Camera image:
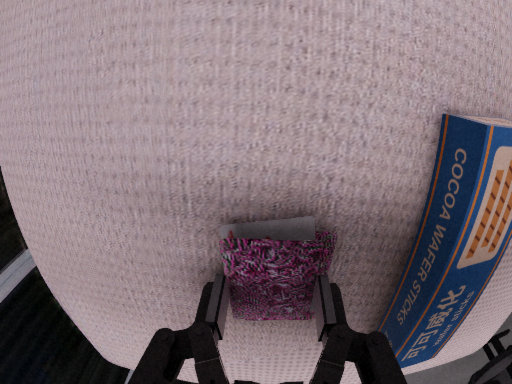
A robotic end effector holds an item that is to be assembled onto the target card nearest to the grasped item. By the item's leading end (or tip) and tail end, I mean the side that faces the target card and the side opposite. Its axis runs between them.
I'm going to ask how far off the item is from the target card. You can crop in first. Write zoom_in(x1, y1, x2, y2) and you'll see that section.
zoom_in(190, 160, 410, 380)
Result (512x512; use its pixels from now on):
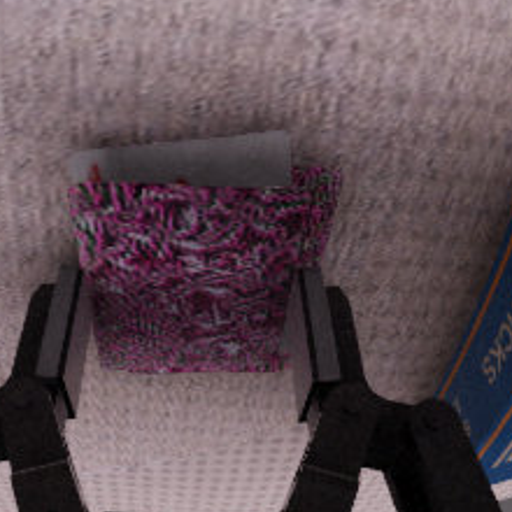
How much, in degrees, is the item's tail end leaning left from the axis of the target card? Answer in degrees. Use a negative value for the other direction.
-1
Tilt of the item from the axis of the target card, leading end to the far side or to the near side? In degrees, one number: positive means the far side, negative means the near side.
-10
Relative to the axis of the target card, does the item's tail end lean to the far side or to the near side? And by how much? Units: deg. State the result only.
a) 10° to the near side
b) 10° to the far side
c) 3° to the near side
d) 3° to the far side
b
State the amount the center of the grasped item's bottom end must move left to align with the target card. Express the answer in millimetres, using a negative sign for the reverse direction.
-0.8
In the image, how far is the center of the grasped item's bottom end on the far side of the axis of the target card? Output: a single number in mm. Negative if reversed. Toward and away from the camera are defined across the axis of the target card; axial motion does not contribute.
-0.2
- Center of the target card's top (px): [194, 270]
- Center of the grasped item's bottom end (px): [191, 291]
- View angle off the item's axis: 55°
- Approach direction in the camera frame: [0.04, -0.40, 0.91]
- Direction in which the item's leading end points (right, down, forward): [0.02, -0.56, 0.83]
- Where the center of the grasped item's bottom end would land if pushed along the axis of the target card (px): [191, 270]
